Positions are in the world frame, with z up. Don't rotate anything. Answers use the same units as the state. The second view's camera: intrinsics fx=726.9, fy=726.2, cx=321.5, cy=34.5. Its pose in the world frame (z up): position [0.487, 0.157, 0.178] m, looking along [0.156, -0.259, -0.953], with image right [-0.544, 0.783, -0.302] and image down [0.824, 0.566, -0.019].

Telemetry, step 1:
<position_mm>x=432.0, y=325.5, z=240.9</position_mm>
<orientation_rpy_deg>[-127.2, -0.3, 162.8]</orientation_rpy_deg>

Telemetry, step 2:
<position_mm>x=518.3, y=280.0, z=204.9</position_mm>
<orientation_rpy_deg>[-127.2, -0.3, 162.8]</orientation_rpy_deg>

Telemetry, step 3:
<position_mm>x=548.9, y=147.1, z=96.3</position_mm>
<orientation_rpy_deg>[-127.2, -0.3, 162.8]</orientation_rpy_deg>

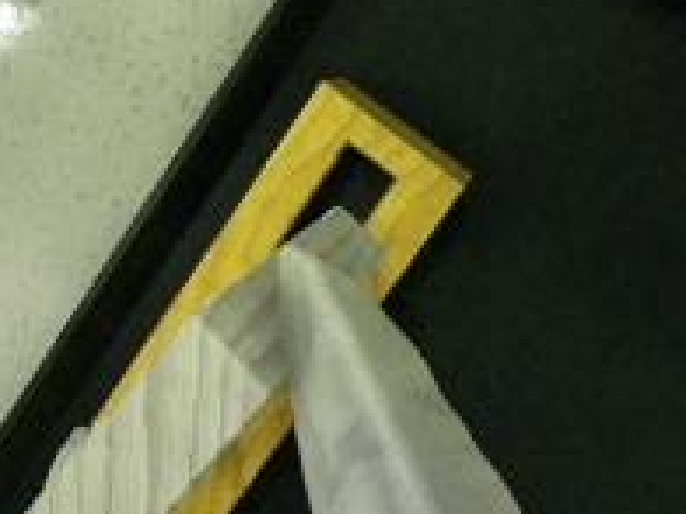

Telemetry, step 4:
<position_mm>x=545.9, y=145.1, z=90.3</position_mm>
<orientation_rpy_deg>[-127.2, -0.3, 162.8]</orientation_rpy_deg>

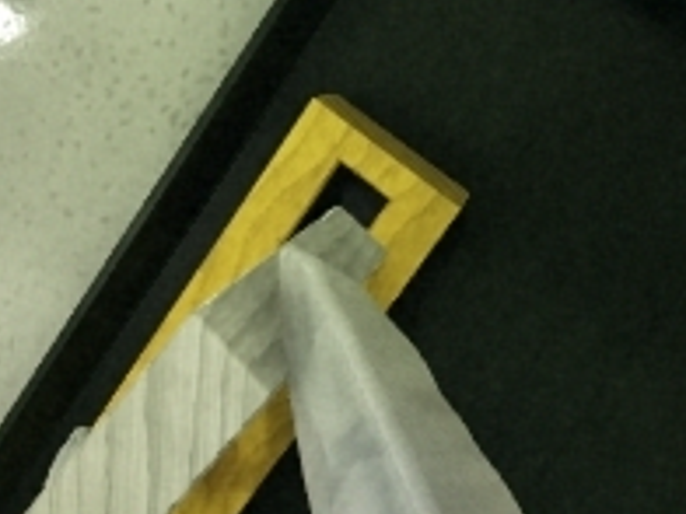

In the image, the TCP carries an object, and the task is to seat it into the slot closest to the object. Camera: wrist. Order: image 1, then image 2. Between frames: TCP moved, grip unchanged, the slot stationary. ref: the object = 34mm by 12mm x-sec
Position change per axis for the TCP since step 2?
x=27.6, y=-134.9, z=-114.6

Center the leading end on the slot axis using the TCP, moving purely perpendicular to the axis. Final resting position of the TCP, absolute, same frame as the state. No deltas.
x=549.5, y=138.8, z=90.3

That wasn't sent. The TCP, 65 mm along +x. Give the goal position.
x=610.9, y=145.1, z=90.3
